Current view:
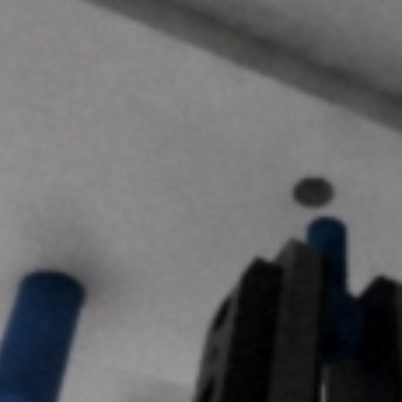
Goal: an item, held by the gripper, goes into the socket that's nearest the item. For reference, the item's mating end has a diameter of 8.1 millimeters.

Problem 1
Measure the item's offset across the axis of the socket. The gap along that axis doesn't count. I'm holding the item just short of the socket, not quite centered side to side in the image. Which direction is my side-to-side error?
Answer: Rightward.
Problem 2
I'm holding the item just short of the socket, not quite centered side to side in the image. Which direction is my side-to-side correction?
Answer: Leftward.
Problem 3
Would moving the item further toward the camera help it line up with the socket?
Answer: No
